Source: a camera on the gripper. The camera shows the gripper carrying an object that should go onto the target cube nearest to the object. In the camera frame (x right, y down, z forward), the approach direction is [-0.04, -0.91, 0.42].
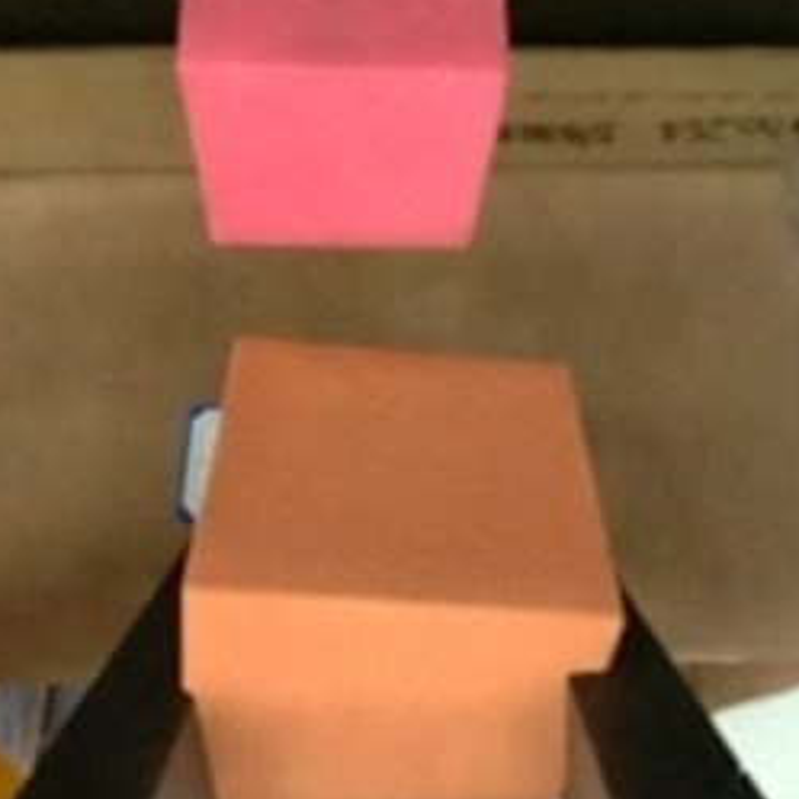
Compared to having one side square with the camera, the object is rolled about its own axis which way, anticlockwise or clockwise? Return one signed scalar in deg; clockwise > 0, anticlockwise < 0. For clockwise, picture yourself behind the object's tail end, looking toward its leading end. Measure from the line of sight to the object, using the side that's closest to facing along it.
6
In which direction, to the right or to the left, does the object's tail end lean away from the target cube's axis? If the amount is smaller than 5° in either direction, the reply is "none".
none
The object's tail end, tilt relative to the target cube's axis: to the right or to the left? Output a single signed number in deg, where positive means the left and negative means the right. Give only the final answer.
2
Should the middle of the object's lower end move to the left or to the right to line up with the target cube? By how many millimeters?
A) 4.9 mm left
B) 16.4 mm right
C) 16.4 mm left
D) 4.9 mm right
A
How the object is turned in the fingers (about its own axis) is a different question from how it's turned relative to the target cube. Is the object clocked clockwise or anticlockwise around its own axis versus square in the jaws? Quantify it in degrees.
Clockwise, 10°
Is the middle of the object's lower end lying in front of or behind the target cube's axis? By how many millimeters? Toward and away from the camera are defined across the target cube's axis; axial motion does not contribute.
Behind, 9.4 mm
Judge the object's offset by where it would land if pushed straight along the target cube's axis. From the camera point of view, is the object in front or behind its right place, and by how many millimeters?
Behind, 9.4 mm
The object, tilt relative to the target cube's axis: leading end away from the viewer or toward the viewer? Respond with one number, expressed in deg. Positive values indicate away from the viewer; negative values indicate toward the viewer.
30
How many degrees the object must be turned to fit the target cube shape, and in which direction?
3° counterclockwise
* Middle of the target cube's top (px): [344, 172]
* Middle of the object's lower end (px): [387, 468]
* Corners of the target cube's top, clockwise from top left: [174, 64], [514, 78], [470, 251], [210, 246]
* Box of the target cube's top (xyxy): [174, 64, 514, 251]
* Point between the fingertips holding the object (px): [401, 517]
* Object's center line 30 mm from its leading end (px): [385, 690]
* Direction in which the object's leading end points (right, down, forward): [-0.04, -0.58, 0.81]
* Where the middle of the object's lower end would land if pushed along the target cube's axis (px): [384, 213]
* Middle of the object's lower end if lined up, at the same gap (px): [343, 441]
